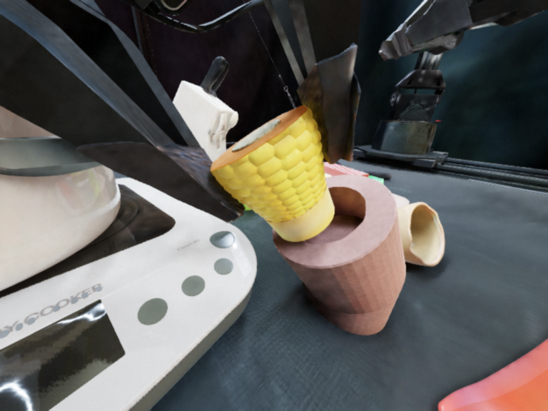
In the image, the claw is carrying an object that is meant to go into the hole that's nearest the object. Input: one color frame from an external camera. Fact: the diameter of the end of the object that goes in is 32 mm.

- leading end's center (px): (305, 218)
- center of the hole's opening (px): (324, 212)
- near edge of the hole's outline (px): (341, 239)
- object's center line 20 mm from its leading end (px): (283, 181)
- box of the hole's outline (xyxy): [290, 186, 365, 244]
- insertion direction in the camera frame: [0.47, 0.70, 0.54]
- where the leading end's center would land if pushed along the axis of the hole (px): (307, 222)
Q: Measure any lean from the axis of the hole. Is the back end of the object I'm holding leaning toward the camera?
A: No.
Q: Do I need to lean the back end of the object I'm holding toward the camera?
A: Yes.
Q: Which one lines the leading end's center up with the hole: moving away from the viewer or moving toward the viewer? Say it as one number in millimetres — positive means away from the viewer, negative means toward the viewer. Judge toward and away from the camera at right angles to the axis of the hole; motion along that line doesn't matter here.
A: +0.8
